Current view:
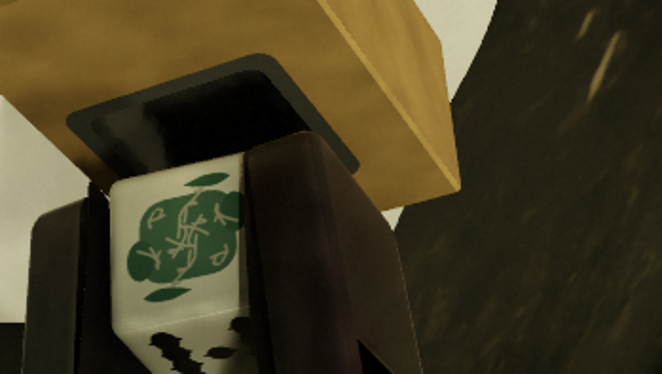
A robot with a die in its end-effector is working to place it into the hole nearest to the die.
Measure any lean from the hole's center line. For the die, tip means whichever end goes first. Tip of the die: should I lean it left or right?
Right.
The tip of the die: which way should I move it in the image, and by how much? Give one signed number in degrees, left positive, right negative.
-3°
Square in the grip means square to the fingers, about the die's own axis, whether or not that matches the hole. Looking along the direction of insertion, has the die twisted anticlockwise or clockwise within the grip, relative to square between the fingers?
clockwise
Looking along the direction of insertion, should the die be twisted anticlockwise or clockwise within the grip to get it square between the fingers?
anticlockwise
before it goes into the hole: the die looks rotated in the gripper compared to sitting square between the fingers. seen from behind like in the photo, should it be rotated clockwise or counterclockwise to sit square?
counterclockwise
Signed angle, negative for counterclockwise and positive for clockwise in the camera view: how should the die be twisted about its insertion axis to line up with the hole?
-9°
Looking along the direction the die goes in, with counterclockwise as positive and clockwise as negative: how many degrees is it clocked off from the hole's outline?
-9°
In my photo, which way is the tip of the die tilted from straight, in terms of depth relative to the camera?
Toward the camera
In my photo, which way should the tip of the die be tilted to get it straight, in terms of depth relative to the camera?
Away from the camera
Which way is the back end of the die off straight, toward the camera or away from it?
Away from the camera, by 2°.
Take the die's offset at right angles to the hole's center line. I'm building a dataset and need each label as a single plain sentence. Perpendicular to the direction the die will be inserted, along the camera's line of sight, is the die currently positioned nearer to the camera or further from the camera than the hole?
It is positioned nearer to the camera.
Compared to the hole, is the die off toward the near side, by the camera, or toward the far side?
Toward the near side, 2.1 mm.
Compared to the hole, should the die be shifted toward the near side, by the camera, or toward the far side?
Toward the far side, 2.1 mm.
